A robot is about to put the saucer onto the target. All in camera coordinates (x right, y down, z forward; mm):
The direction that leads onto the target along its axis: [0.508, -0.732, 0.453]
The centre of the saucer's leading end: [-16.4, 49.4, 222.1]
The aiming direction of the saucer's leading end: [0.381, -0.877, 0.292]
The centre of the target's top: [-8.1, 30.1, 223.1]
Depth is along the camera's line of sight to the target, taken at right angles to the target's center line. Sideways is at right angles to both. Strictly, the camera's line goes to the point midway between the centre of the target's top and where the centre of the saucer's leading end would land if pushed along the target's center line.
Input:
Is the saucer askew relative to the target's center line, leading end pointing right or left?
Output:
Left
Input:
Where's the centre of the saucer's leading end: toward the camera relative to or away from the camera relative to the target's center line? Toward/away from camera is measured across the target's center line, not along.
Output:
Away
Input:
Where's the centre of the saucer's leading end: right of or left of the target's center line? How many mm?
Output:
3.7 mm right
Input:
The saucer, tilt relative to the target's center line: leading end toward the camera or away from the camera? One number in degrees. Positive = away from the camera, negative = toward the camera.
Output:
-10
